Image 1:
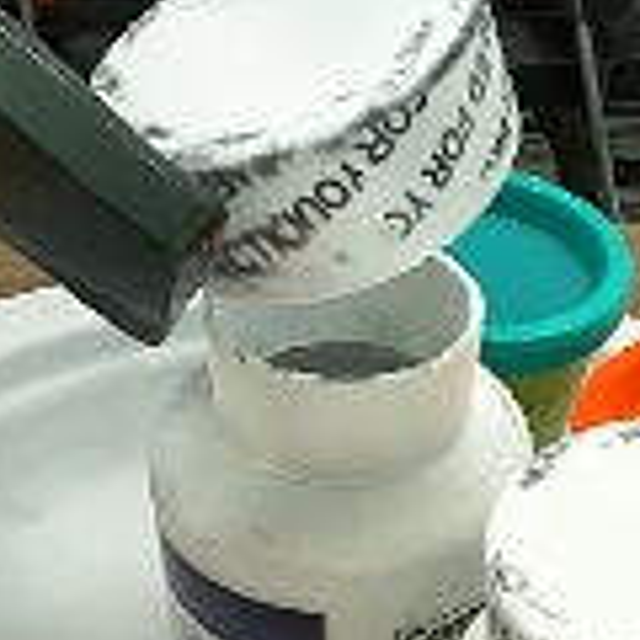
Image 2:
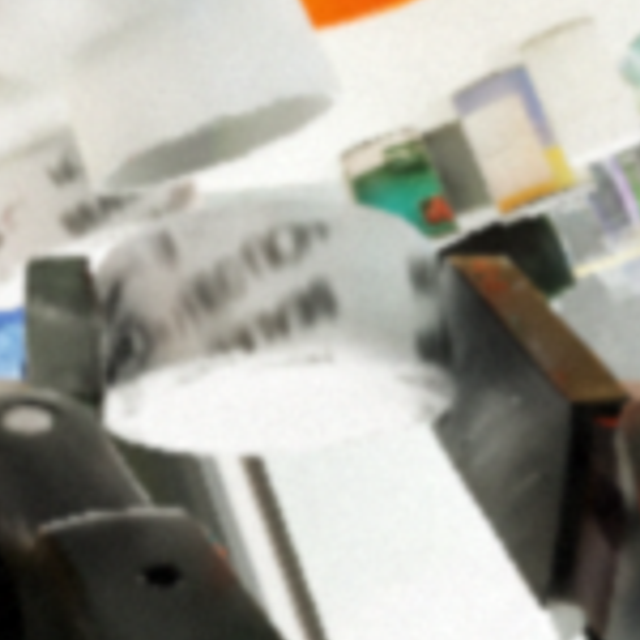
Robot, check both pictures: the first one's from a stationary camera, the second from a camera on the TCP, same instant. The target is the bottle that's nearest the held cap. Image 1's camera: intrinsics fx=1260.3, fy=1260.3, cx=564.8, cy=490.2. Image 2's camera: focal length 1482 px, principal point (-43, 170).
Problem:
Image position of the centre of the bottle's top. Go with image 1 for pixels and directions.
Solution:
(344, 299)

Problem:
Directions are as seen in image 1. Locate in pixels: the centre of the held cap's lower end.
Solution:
(344, 183)

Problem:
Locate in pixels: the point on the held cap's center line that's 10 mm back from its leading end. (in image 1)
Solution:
(306, 100)

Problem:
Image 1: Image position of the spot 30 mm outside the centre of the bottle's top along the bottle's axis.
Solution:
(341, 31)

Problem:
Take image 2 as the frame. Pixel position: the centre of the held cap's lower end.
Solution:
(260, 261)

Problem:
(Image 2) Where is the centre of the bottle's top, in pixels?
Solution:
(216, 146)

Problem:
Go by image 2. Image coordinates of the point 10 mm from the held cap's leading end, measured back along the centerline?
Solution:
(268, 345)

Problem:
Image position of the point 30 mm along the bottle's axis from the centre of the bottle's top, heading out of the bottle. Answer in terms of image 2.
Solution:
(310, 394)

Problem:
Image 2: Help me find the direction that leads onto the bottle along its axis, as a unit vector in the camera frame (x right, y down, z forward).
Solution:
[-0.31, -0.93, 0.22]

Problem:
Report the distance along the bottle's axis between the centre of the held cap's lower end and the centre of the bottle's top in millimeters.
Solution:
14.2 mm

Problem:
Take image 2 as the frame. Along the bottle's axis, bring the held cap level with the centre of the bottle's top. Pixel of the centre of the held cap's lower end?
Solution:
(216, 146)

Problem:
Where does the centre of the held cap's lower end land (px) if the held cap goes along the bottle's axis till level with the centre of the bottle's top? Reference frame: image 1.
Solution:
(345, 300)

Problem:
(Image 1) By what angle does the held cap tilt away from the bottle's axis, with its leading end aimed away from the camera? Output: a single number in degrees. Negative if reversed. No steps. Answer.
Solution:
6

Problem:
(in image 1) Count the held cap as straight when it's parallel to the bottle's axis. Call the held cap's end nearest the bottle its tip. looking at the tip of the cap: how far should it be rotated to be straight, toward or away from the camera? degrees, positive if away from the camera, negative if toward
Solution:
-6°

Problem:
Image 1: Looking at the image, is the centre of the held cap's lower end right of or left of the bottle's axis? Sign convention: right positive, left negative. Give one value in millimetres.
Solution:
0.2

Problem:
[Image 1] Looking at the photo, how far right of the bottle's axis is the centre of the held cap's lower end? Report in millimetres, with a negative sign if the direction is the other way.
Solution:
0.2

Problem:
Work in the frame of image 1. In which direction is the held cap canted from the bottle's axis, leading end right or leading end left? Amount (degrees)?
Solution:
21 degrees right

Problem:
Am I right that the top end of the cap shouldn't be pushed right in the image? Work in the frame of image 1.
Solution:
No

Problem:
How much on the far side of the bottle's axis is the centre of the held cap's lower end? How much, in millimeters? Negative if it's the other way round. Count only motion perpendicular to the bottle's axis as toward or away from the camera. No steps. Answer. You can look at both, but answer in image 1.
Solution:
-0.1

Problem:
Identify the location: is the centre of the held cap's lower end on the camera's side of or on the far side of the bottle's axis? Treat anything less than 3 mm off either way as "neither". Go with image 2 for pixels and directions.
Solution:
neither
